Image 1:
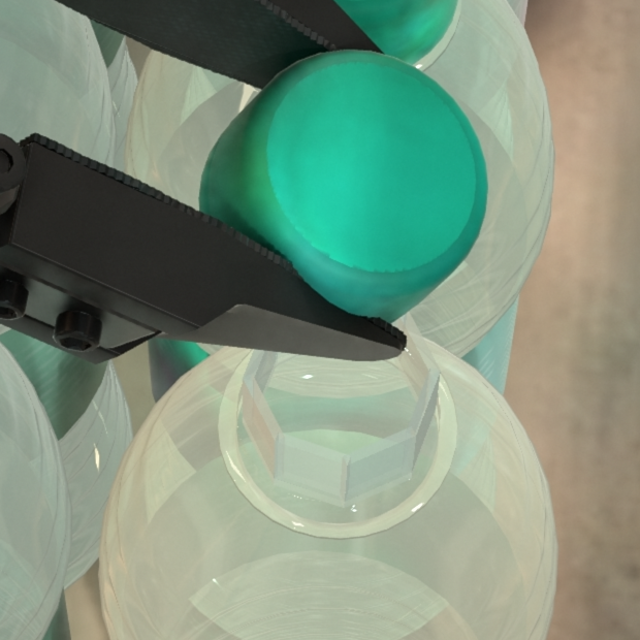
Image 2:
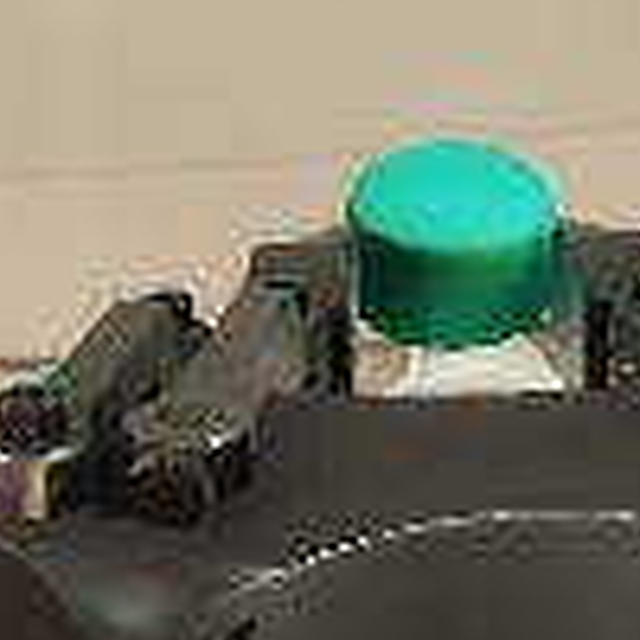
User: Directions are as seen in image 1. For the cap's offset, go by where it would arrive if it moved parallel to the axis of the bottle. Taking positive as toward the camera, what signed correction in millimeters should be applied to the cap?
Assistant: +3.5 mm
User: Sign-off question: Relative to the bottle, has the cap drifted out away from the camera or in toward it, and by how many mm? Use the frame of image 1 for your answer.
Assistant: Out away from the camera, 3.5 mm
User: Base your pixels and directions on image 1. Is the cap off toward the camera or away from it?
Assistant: away
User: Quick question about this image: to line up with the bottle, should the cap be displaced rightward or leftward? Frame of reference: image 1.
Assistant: It should be displaced rightward.
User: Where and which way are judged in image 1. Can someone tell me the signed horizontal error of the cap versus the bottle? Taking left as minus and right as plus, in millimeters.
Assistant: -3.8 mm
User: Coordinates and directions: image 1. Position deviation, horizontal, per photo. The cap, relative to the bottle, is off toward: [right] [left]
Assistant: Left
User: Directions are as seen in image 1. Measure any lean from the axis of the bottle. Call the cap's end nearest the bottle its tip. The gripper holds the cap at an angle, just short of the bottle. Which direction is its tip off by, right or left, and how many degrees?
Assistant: Left, 19 degrees
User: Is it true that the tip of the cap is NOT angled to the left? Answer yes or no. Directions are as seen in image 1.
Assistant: no
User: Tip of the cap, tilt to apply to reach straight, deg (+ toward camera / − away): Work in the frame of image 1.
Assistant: 6°
